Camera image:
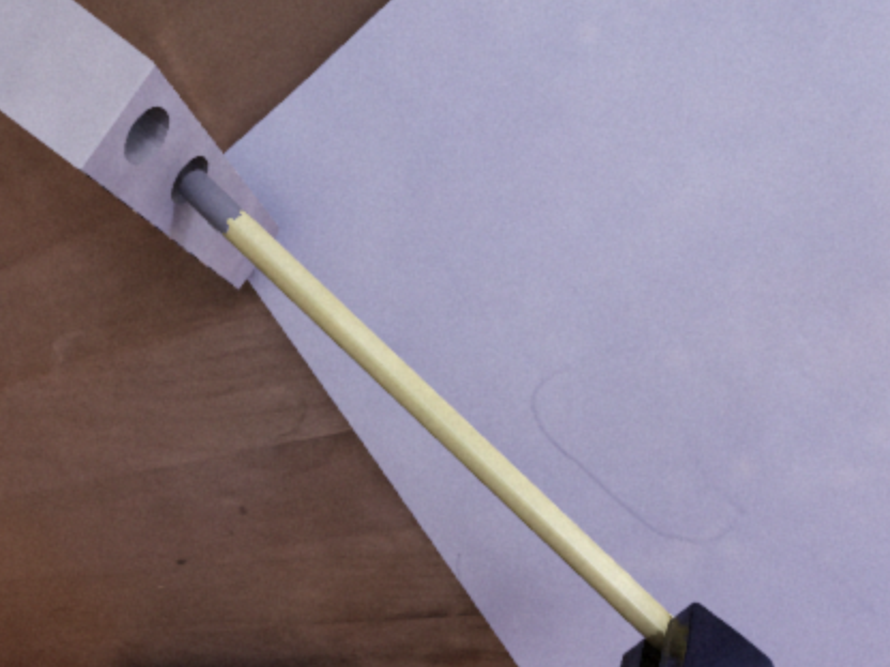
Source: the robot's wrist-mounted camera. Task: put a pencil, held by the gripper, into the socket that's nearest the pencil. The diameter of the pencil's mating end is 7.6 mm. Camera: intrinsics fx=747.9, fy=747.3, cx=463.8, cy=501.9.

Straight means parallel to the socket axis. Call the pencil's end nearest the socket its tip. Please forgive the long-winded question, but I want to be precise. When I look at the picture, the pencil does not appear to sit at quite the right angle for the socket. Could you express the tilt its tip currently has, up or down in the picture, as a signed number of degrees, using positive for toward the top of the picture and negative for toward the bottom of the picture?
+6°
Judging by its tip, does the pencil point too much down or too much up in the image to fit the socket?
up
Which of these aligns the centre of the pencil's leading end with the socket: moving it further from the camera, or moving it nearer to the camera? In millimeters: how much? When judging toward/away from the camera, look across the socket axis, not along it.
0 mm
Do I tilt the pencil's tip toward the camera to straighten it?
Yes.
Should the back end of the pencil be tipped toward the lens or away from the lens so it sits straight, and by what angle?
Away from the lens, 9°
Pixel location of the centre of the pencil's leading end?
[191, 182]
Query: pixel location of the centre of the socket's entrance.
[190, 180]
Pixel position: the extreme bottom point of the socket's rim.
[174, 203]
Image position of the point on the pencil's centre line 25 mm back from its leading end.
[270, 258]
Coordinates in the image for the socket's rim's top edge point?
[205, 157]
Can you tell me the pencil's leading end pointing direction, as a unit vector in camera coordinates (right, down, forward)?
[-0.72, -0.69, 0.08]
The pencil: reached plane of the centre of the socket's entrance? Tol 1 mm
Yes
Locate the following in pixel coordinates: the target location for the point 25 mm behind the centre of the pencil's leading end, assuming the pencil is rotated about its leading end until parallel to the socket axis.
[283, 253]
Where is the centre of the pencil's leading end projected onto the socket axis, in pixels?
[192, 182]
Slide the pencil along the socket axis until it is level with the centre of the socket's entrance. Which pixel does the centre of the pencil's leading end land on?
[188, 180]
